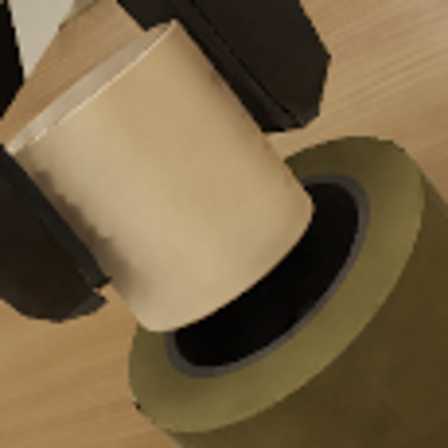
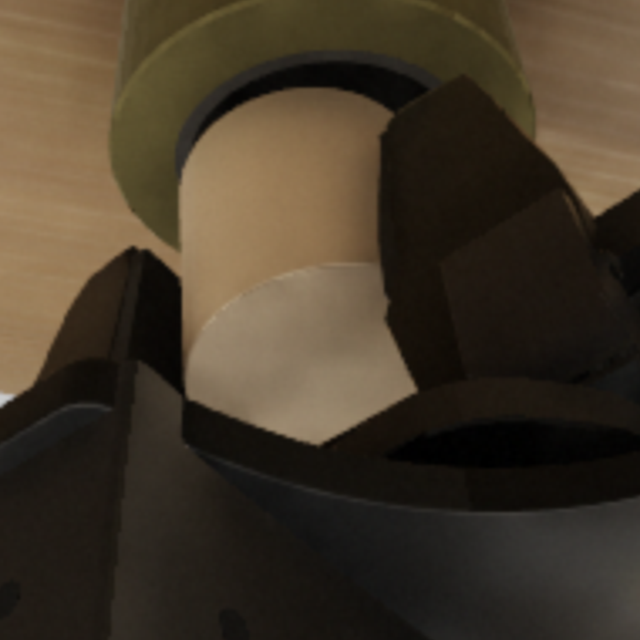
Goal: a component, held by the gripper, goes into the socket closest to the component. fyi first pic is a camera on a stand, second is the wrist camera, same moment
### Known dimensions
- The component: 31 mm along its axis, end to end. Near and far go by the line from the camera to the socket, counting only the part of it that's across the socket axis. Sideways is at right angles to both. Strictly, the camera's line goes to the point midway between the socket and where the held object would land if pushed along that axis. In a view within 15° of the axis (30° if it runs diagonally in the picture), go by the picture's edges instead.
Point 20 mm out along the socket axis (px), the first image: (165, 176)
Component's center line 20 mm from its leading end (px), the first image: (138, 149)
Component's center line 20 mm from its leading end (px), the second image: (319, 301)
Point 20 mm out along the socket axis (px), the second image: (335, 293)
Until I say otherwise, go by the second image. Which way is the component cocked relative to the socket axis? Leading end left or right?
Left
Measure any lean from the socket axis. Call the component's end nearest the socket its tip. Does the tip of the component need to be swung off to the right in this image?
Yes.
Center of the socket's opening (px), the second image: (324, 160)
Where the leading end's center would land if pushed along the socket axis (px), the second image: (300, 161)
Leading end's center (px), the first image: (227, 262)
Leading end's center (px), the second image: (302, 187)
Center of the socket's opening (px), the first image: (262, 271)
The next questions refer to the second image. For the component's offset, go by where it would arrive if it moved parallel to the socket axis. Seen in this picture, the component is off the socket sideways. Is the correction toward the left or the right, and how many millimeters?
Toward the right, 3 mm
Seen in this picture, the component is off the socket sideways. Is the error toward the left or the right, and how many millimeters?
Toward the left, 3 mm
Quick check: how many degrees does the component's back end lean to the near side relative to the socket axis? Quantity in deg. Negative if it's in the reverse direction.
12
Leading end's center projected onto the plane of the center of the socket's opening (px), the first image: (246, 281)
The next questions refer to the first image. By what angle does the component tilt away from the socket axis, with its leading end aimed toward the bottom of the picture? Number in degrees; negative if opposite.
8
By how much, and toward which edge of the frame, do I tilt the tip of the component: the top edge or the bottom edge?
8° toward the top edge
